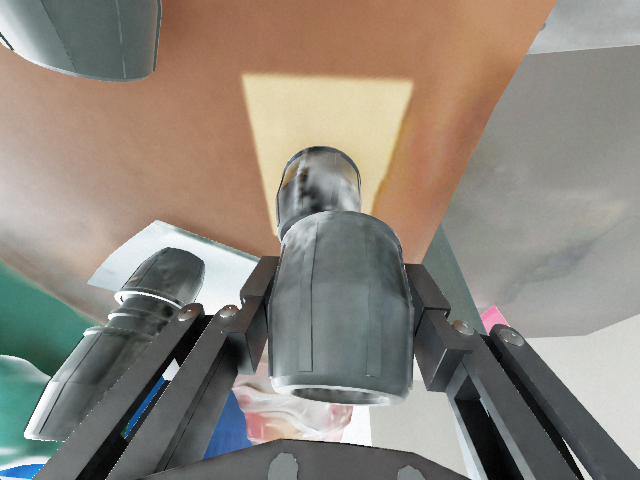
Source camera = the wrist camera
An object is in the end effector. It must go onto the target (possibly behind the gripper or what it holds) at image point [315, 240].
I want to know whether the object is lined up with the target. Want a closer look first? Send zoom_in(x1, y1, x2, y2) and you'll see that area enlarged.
zoom_in(180, 120, 490, 430)
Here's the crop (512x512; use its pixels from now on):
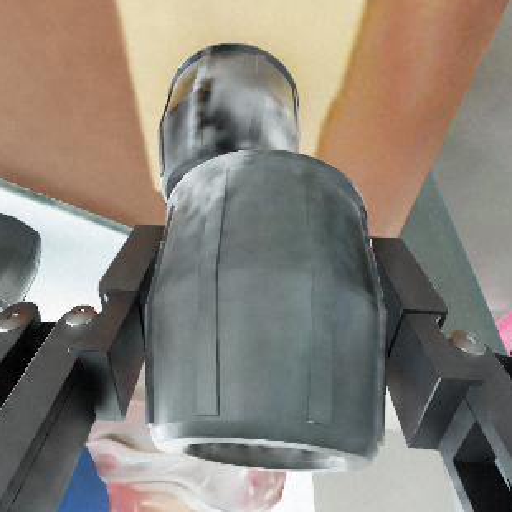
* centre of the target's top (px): (223, 199)
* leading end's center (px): (264, 223)
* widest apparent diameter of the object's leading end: 197 px
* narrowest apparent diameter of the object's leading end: 126 px
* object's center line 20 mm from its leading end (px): (263, 300)
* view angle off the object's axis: 51°
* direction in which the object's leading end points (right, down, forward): [0.07, -0.73, 0.68]
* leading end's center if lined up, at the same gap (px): (220, 231)
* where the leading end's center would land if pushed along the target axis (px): (264, 190)
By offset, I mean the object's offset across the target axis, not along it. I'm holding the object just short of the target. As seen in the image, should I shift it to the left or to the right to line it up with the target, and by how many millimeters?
To the left, 11 mm
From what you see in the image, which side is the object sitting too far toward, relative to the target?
The right
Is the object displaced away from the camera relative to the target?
No
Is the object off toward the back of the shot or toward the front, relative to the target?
Toward the front
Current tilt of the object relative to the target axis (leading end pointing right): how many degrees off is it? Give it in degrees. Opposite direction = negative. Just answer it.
1
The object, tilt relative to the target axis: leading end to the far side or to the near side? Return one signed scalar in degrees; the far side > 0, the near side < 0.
0
